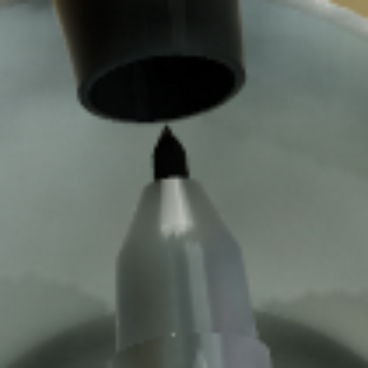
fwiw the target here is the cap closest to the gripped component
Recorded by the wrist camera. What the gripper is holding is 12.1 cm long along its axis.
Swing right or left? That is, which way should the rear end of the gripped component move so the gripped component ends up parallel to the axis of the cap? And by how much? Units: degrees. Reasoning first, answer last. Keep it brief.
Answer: Leading end at [166, 123]
20 mm back along its center line: [184, 320]
If it were straight, that would be at [188, 321]
The difference has a component of 3.4 px left
At about 10.8 px/mm, that's 3.4 / 10.8 = 0.3 mm
Its rear end leans asin(0.3 / 20) = 1° that way, so its leading end points right
So: 1° right

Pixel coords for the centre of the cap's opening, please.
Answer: [162, 88]

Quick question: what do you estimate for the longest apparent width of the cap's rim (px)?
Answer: 147

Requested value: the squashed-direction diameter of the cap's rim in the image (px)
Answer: 63

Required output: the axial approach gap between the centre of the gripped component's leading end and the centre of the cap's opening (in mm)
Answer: 2.9

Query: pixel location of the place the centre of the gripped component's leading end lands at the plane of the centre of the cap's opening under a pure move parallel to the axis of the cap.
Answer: [163, 95]

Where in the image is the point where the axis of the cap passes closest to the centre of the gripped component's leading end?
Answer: [165, 116]
